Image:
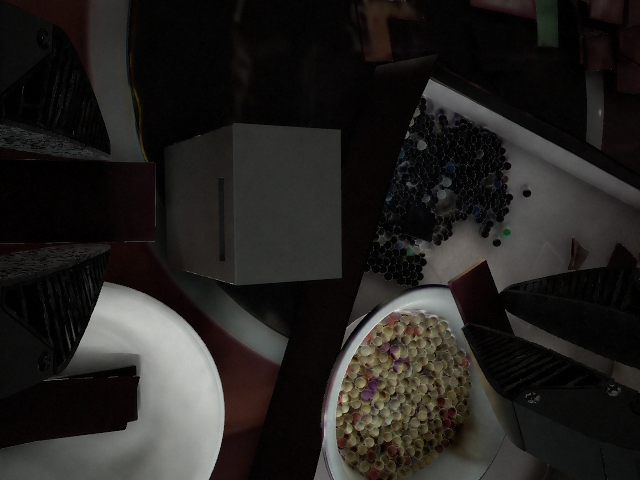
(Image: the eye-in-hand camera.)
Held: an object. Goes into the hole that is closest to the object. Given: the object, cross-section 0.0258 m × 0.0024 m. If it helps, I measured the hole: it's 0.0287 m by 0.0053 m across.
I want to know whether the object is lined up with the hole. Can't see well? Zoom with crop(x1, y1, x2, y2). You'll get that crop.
crop(0, 0, 390, 390)
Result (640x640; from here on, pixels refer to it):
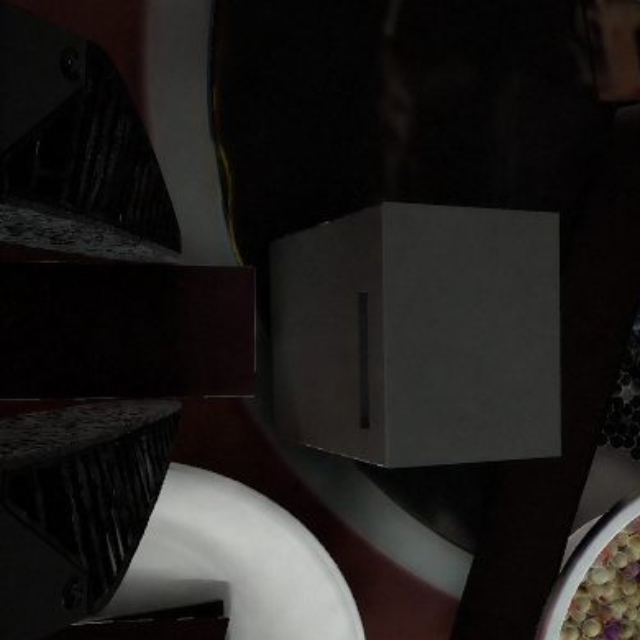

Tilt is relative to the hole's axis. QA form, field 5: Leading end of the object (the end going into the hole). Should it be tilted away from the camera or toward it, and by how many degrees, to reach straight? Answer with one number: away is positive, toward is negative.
8°

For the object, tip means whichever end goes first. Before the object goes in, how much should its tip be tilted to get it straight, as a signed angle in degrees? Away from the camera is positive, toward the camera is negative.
+8°

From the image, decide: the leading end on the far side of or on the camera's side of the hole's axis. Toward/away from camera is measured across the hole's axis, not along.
far side

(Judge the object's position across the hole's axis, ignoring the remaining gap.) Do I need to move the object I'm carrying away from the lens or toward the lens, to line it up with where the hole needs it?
I need to move it toward the lens.

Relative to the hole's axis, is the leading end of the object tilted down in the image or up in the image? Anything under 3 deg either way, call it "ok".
ok

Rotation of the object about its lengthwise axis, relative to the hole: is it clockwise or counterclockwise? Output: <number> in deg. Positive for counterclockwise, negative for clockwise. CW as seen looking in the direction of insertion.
-3

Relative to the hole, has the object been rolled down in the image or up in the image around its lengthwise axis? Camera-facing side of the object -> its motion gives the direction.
down

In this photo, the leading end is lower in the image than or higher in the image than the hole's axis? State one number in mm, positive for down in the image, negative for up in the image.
-6.0

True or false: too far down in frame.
False
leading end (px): (255, 331)
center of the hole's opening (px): (363, 360)
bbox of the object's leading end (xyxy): [254, 266, 256, 396]
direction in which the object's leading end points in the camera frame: [0.93, -0.01, 0.37]

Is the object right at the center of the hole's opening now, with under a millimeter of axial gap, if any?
no
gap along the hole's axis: 21.5 mm
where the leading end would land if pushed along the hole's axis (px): (358, 331)
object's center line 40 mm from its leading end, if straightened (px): (32, 332)
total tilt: 8 deg
